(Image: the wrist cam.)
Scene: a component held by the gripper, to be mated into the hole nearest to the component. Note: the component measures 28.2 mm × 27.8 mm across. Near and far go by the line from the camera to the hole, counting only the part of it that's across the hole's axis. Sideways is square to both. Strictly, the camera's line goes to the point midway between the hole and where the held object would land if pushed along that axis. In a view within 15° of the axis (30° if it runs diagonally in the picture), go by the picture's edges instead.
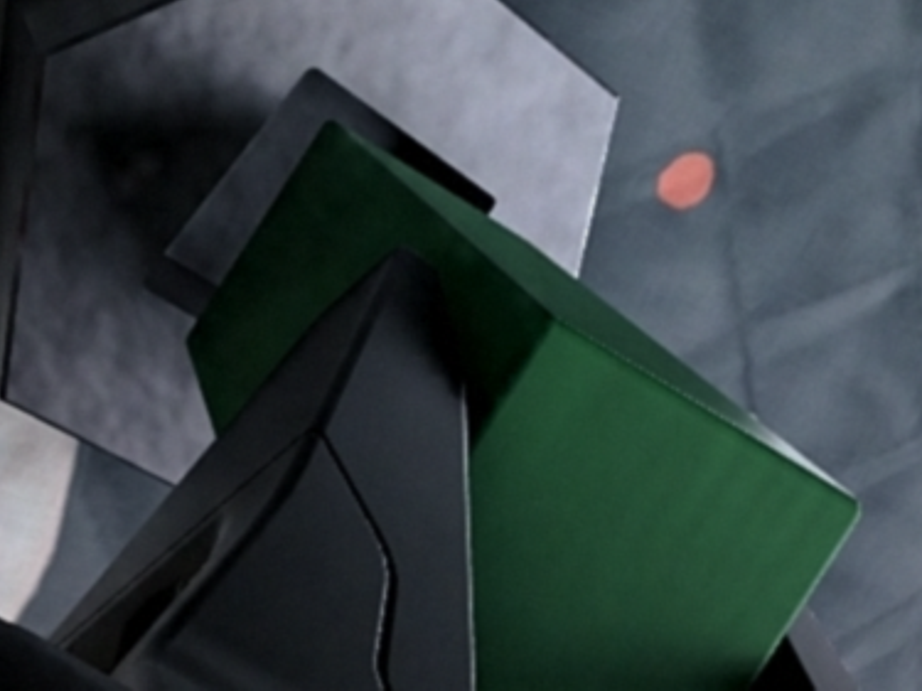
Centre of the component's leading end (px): [361, 290]
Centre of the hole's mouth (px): [326, 241]
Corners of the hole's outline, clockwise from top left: [311, 63], [499, 200], [340, 403], [138, 285]
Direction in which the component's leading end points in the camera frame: [-0.26, -0.17, 0.95]
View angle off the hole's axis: 31 deg
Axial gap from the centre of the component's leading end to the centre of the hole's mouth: 6.3 mm
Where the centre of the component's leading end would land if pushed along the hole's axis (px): [342, 265]

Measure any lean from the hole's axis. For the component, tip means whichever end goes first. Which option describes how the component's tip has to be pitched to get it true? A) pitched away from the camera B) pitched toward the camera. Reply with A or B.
B

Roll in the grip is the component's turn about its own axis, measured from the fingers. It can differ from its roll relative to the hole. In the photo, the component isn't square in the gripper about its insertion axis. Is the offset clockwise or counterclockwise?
Counterclockwise

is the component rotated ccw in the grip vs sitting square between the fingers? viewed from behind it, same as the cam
yes

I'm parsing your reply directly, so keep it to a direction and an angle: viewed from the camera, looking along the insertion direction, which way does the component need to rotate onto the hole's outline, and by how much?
clockwise 4°

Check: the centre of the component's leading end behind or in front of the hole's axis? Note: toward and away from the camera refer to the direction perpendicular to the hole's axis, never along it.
Behind

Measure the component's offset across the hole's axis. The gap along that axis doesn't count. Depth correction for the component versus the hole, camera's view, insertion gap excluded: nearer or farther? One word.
nearer
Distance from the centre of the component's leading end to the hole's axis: 3.8 mm
